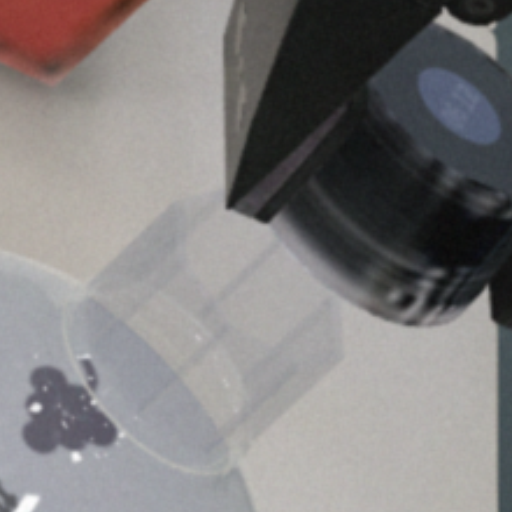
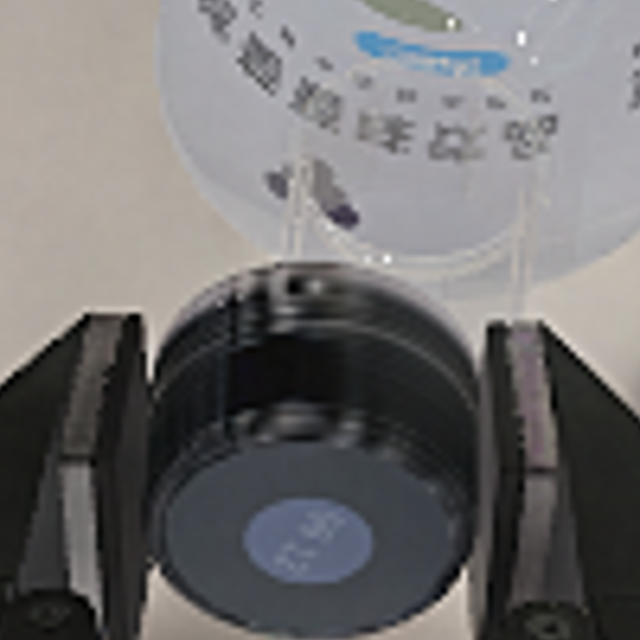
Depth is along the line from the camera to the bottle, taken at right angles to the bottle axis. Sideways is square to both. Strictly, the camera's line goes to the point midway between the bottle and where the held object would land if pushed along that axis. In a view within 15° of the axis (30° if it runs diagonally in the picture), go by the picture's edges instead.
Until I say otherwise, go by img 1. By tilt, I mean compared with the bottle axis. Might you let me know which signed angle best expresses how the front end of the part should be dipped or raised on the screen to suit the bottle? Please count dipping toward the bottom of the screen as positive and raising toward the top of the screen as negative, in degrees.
-5°

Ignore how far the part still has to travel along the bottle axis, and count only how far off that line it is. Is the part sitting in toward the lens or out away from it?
out

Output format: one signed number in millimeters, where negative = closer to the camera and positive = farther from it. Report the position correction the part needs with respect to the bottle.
-8.5

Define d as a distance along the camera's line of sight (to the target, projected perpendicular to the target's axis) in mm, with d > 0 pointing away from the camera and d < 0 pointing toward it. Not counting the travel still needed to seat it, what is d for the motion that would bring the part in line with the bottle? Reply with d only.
-8.5
